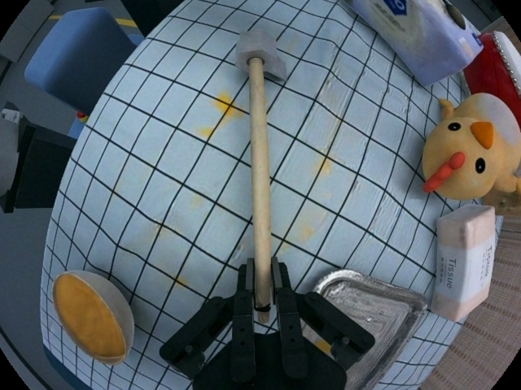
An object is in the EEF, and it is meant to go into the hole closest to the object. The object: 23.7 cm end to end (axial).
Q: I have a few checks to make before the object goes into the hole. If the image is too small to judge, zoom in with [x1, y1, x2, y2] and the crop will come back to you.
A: [200, 10, 300, 110]
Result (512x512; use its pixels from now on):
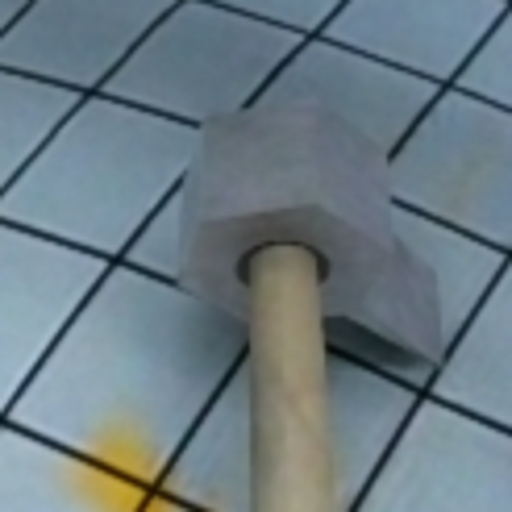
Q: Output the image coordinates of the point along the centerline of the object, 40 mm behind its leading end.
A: (288, 442)
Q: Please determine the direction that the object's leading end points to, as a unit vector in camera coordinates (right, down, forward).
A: [-0.03, -1.00, 0.01]
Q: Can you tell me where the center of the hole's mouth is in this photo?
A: (282, 269)
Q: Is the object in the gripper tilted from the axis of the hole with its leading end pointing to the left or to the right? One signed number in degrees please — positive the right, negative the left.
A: -1
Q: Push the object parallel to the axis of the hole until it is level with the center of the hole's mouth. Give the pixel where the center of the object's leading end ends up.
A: (283, 258)
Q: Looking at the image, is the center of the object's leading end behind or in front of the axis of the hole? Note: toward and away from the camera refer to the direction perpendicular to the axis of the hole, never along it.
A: in front
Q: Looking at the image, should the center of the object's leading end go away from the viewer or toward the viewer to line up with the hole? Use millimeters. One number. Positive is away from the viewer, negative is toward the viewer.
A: 3.4
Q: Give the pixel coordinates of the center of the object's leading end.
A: (283, 259)
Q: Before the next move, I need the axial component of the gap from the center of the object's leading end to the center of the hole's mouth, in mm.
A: 0.1 mm
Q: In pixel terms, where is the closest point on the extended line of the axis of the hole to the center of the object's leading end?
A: (282, 270)
